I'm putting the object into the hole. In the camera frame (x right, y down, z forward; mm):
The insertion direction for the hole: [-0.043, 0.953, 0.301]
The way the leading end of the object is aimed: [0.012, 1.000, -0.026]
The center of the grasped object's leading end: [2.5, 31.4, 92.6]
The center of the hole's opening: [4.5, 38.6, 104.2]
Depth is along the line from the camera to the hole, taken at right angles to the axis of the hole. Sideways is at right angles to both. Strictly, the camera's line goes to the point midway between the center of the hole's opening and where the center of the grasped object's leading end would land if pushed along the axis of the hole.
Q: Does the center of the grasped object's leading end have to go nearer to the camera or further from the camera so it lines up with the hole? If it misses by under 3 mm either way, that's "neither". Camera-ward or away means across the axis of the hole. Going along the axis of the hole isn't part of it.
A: Further

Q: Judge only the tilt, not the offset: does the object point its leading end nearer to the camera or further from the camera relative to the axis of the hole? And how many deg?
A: Nearer, 19 degrees

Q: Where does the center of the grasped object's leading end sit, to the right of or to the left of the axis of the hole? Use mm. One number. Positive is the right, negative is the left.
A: -1.8
